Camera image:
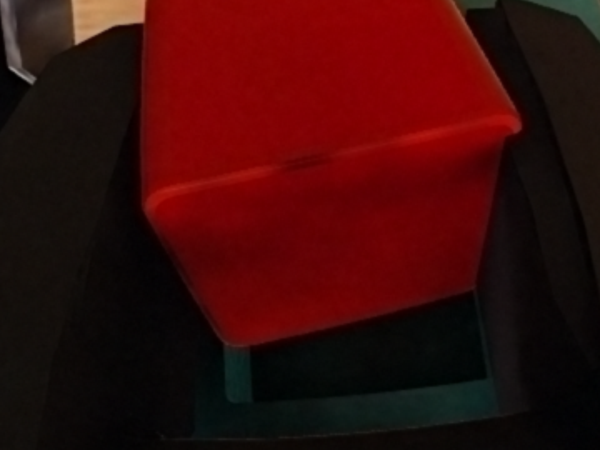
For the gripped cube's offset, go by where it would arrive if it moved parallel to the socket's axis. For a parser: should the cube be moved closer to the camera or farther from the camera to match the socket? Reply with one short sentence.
It should be moved closer to the camera.
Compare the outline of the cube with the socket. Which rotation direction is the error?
Counterclockwise
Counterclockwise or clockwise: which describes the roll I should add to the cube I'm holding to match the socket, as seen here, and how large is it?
Clockwise, 9°.
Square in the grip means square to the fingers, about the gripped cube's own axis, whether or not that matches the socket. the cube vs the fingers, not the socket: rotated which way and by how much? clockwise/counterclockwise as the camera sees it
counterclockwise, 10°
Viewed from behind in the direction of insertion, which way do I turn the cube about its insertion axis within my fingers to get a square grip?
Clockwise
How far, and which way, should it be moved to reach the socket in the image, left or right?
2.7 mm right
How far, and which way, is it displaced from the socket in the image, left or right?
2.7 mm left
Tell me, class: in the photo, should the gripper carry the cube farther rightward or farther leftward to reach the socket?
It should carry it farther rightward.
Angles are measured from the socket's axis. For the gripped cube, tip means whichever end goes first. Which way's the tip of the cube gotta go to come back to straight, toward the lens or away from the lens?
Away
